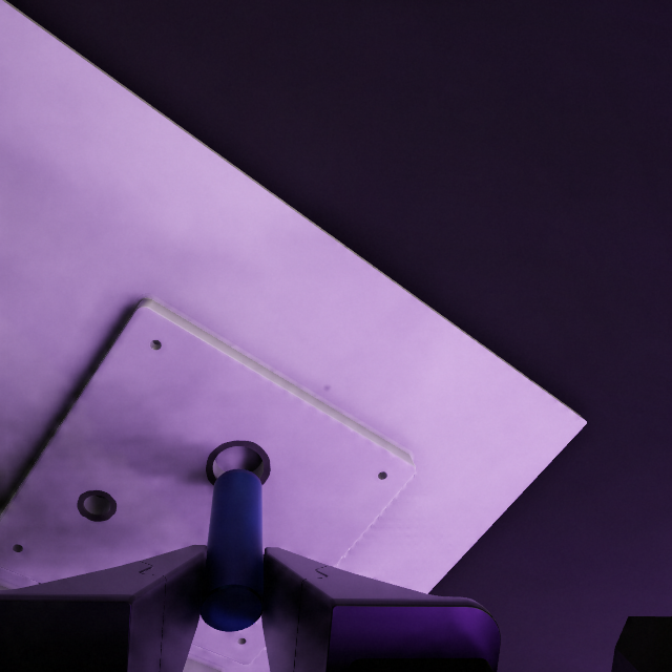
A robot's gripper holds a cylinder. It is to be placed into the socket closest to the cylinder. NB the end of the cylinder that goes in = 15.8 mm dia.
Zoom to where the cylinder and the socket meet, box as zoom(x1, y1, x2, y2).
zoom(100, 420, 340, 660)
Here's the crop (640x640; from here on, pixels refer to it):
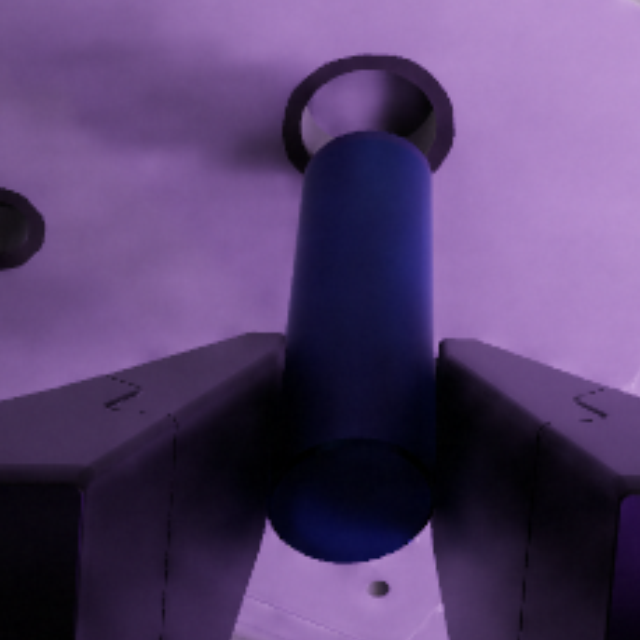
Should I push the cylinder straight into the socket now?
Not yet. Move the cylinder 2.6 mm closer to the camera. Then slide it straight in.
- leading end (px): (368, 181)
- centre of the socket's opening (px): (369, 127)
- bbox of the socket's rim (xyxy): [300, 69, 436, 183]
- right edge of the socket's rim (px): (436, 128)
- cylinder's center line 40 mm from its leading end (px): (356, 431)
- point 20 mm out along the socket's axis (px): (363, 227)
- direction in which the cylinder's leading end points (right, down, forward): [-0.13, -0.37, 0.92]
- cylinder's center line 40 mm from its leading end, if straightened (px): (354, 426)
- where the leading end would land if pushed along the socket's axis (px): (370, 145)
